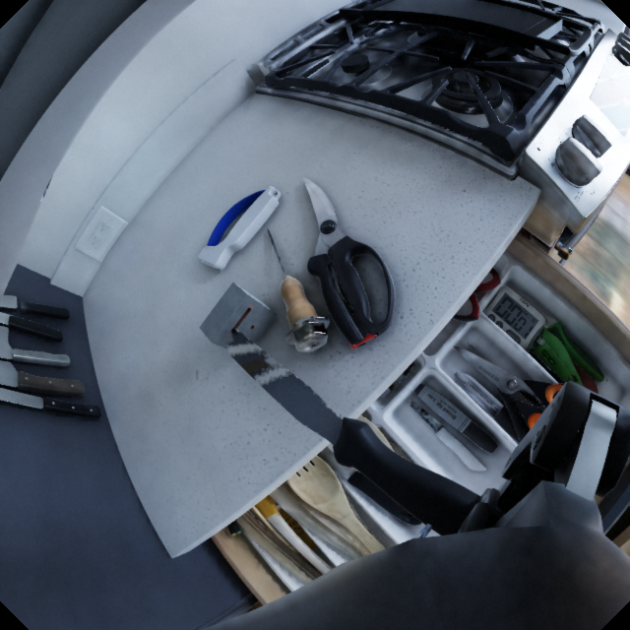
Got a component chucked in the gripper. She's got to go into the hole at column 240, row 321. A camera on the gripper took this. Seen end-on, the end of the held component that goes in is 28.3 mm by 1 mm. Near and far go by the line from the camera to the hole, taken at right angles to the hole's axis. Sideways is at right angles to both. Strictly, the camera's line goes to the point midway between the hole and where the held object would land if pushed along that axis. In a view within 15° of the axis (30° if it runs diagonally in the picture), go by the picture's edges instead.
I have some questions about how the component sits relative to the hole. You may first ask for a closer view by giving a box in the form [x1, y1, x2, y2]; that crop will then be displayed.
[160, 290, 330, 460]
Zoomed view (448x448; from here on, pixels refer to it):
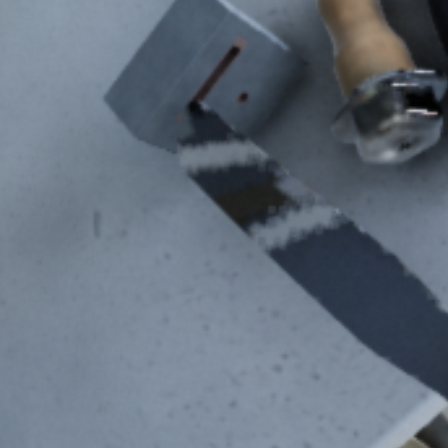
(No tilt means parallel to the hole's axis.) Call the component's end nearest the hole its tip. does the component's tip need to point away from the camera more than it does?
no
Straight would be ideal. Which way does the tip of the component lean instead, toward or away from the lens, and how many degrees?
Away from the lens, 13°
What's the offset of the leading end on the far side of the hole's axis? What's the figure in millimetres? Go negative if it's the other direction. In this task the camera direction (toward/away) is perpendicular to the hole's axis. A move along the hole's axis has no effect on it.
-3.8
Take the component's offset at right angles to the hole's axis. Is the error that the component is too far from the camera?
No
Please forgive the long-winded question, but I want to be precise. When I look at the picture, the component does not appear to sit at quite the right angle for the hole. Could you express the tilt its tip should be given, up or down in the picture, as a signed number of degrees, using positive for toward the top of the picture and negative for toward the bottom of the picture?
+3°
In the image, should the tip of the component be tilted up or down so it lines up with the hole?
up
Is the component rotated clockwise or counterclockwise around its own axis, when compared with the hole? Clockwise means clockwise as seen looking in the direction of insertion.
Counterclockwise
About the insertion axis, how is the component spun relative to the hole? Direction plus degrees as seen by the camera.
CCW 25°
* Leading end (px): x=180, y=125
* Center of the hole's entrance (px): x=211, y=81
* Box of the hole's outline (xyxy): [181, 44, 241, 116]
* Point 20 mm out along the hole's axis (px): x=242, y=111
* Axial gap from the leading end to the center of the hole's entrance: 7.6 mm
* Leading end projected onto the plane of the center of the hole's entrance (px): x=169, y=113
